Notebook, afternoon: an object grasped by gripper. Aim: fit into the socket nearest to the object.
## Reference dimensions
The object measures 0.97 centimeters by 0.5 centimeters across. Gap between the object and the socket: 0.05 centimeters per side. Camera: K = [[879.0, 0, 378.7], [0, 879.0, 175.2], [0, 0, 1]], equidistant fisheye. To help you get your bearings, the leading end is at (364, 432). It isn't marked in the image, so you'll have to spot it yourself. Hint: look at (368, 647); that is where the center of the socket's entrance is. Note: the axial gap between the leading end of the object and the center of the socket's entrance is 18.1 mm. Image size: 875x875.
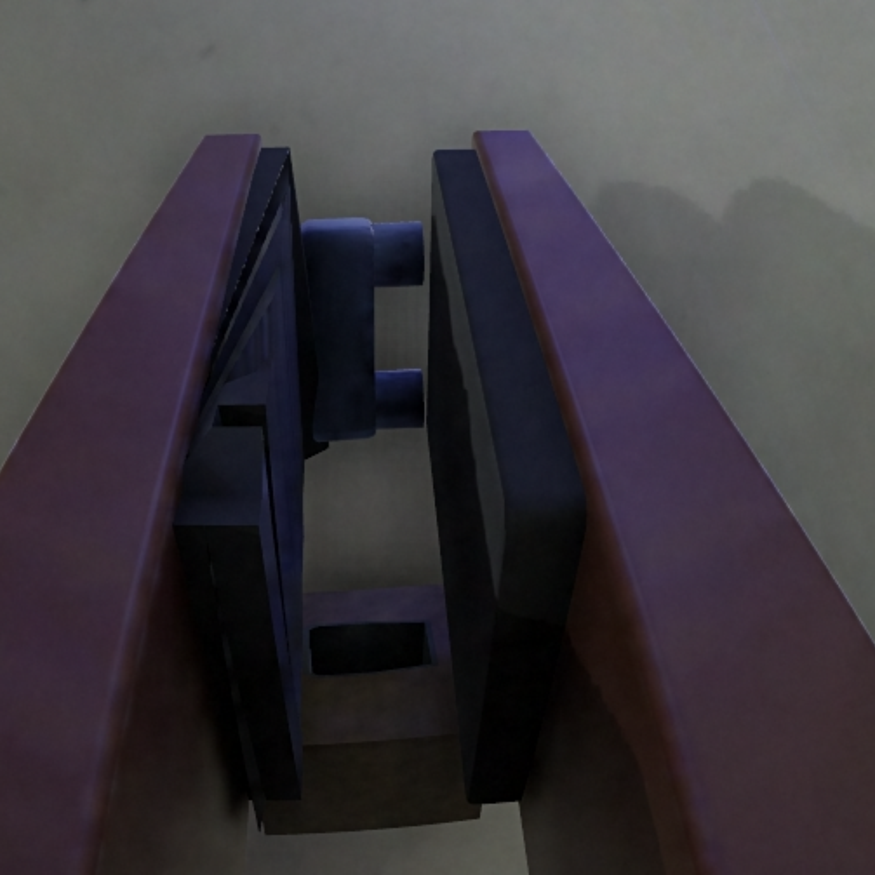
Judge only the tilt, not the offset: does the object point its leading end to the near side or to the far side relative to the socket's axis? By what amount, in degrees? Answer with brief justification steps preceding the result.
If it were straight, the object would be seen about 55° from end-on
It's seen about 62° from end-on
Its tail end leans 62 - 55 = 7° to the far side, so its leading end points to the near side
Answer: near side, 7 deg
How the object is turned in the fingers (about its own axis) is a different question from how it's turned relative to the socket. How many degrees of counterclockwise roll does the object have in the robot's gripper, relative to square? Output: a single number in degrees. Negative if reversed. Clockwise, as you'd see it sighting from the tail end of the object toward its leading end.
3
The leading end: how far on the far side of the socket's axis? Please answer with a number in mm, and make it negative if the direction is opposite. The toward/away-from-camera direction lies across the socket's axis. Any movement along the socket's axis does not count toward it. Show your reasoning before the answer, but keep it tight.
Leading end at (364, 432), socket at (368, 647)
Gap along the axis ≈ 18.1 mm
Pushed straight in, it lands at (365, 583)
Its miss has a component of 63.6 px to the far side
Scale that way ≈ 7.72 px/mm
Offset = 63.6 / 7.72 = 8.2 mm
Answer: 8.2
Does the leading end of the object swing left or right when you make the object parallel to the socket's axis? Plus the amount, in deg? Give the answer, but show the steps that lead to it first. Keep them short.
Leading end at (364, 432)
10 mm back along its center line: (361, 321)
If it were straight, that would be at (364, 328)
The difference has a component of 2.6 px left
At about 12.65 px/mm, that's 2.6 / 12.65 = 0.2 mm
Its tail end leans asin(0.2 / 10) = 1° that way, so its leading end points right
Answer: left, 1 deg
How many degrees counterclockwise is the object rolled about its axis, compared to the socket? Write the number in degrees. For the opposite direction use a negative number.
-2
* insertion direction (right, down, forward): [0.00, 0.95, 0.32]
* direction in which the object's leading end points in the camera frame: [0.02, 0.98, 0.20]
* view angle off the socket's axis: 41 deg
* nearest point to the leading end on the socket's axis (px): (368, 493)
